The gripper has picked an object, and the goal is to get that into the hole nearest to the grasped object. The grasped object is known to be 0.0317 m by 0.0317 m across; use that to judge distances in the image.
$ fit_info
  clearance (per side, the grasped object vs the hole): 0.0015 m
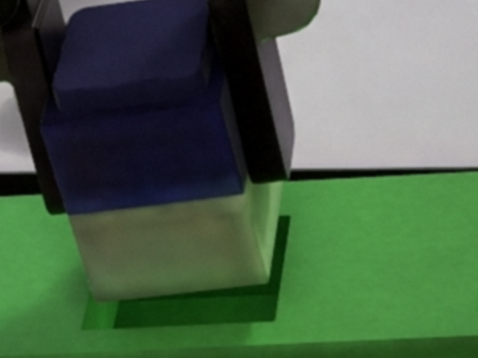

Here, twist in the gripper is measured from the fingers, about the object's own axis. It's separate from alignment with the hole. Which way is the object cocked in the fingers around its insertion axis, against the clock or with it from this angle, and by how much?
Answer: With the clock, 2°
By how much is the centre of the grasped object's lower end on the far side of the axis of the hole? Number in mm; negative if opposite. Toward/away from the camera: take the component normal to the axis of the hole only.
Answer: 2
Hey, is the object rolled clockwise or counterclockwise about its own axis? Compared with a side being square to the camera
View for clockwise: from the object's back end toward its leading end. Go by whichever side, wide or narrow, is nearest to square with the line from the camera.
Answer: Clockwise
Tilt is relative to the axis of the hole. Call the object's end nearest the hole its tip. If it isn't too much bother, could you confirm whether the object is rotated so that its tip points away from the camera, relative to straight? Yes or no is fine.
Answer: Yes
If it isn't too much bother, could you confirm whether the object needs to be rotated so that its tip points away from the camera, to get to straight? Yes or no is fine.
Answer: No
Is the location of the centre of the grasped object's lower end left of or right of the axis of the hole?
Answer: Right
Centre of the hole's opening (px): [187, 271]
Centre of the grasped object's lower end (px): [191, 239]
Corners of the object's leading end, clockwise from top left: [117, 197], [285, 177], [269, 284], [94, 304]
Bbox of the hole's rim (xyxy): [80, 214, 290, 330]
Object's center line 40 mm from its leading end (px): [138, 57]
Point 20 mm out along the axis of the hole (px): [173, 177]
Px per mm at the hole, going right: 5.5
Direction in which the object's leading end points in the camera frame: [0.24, 0.81, 0.54]
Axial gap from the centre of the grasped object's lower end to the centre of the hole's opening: 5 mm
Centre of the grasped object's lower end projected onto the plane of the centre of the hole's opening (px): [195, 265]
